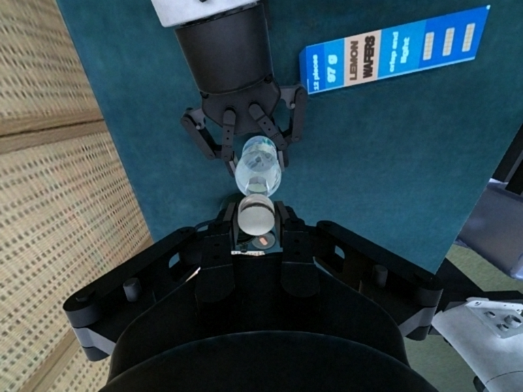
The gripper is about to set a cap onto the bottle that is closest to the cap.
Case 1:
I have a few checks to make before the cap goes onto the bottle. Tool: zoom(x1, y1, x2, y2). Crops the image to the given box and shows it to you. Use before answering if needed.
zoom(200, 160, 300, 260)
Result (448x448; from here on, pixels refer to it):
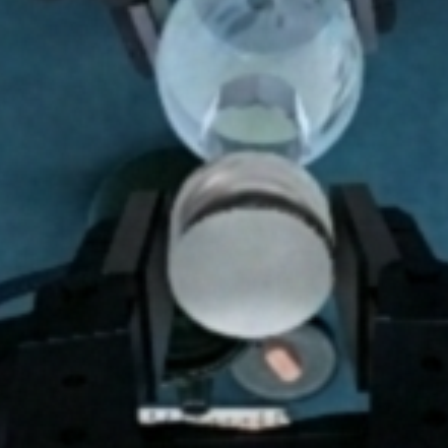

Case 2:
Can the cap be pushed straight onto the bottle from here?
Not yet. Tilt the cap's rear end 3° left, pivoting on its leading end. Shift the cap 0.16 cm farther from the camera. Then guide it straight on.

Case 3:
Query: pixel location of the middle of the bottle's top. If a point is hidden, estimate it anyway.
x=254, y=149

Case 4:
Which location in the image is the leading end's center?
x=250, y=216

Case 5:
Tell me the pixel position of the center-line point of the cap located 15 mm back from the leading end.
x=252, y=262

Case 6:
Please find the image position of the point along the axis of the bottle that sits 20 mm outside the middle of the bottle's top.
x=252, y=193

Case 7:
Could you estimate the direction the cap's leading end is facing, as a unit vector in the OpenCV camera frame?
[-0.05, -0.49, 0.87]

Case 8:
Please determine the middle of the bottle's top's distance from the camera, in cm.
19.3 cm

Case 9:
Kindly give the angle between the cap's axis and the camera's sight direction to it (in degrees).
33°

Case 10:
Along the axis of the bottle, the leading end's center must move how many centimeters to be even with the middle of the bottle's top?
3.15 cm

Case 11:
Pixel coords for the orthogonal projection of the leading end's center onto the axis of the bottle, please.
x=250, y=223

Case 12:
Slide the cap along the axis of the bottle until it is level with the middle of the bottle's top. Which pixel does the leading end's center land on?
x=255, y=143

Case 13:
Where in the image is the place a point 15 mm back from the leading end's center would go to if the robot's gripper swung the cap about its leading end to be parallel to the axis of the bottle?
x=247, y=261
